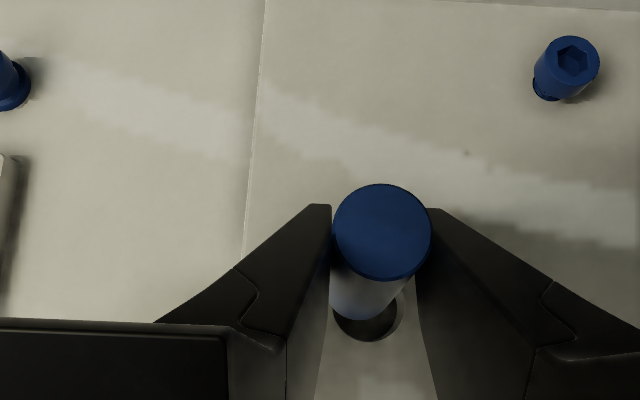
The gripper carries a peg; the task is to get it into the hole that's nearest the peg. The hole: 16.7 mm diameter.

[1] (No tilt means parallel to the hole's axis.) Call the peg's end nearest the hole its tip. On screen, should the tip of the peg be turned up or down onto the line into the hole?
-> up

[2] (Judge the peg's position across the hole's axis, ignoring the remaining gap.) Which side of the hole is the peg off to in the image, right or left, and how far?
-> Left, 2 mm

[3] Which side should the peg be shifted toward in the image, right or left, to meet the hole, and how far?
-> Right, 2 mm

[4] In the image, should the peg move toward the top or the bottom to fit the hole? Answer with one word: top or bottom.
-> bottom

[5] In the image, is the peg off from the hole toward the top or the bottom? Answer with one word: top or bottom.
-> top
